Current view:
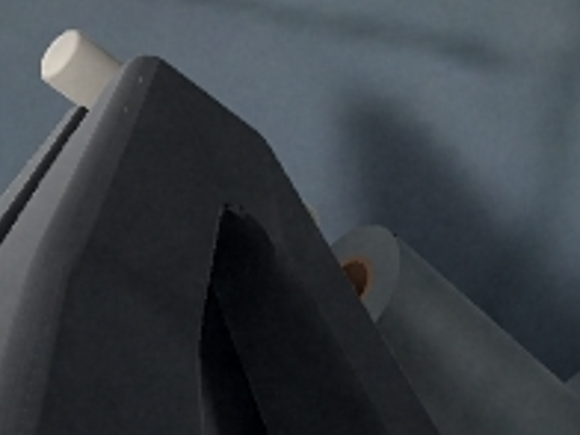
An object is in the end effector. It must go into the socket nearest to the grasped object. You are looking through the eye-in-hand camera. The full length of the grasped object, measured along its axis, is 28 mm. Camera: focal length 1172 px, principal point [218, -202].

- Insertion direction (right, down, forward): [0.69, 0.67, 0.25]
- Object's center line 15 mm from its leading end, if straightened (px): [178, 128]
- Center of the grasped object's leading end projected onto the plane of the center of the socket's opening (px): [401, 319]
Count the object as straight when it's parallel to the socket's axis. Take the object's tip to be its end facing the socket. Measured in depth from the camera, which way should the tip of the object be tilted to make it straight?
Toward the camera
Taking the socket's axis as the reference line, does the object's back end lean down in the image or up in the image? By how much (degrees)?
3 deg down
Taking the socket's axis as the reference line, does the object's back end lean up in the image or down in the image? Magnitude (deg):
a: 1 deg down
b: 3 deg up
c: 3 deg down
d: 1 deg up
c
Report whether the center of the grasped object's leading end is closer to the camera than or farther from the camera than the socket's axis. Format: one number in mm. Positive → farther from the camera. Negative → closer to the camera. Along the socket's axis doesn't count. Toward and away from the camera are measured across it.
-9
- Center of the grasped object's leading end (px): [303, 235]
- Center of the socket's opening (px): [345, 288]
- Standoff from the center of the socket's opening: 13 mm
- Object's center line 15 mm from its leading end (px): [177, 141]
